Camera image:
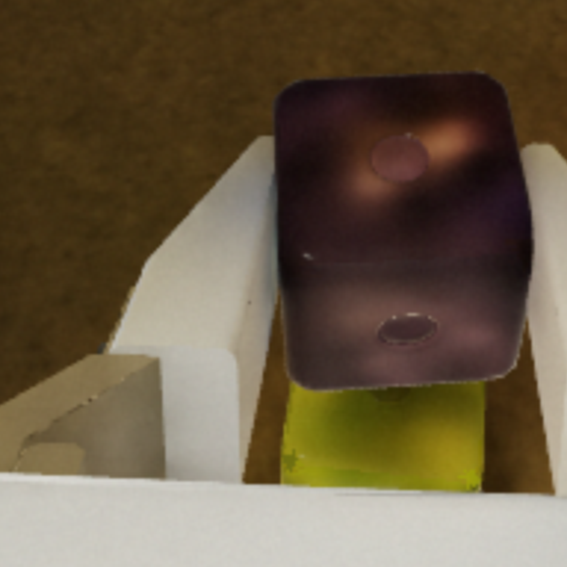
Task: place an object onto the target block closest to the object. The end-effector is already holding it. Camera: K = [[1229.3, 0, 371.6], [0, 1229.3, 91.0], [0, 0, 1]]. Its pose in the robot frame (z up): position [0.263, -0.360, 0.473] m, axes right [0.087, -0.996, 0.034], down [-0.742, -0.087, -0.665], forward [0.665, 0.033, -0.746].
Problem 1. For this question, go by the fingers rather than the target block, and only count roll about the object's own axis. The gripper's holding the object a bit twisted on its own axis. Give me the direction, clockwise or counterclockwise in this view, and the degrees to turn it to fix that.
Clockwise, 7°

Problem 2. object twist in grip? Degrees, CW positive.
-7°

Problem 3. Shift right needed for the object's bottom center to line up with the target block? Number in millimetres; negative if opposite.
+0.3

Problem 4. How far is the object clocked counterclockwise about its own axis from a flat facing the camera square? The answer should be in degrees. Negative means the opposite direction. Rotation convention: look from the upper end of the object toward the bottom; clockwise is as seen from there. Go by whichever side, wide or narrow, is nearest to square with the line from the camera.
+8

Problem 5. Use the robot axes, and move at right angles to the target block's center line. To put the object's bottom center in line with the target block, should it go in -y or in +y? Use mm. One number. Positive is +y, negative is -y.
-0.3

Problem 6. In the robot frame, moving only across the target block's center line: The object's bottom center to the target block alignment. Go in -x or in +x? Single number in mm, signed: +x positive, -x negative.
-0.2

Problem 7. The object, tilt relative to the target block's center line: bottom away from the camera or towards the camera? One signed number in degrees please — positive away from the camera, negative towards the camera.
0

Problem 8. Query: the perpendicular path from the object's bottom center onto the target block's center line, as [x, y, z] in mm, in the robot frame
[-0.2, -0.3, 0.0]

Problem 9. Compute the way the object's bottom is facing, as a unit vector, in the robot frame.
[-0.01, -0.02, -1.00]

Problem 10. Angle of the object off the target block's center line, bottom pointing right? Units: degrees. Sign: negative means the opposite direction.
+1

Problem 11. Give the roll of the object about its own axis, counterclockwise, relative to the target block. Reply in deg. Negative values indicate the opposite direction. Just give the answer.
+10

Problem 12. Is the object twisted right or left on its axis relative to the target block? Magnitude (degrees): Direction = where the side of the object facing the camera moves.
10° right

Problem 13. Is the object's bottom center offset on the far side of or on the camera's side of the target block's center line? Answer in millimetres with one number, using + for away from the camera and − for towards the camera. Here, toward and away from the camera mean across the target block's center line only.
+0.2
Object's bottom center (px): (393, 295)
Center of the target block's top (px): (387, 380)
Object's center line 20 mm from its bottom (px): (396, 222)
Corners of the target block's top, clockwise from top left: (306, 292), (482, 308), (477, 478), (282, 459)
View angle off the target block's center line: 29°
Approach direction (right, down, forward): [-0.03, 0.66, 0.75]
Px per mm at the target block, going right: 5.6
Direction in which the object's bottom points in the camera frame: [-0.01, 0.67, 0.74]
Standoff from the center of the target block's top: 28.0 mm
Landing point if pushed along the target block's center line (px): (385, 379)
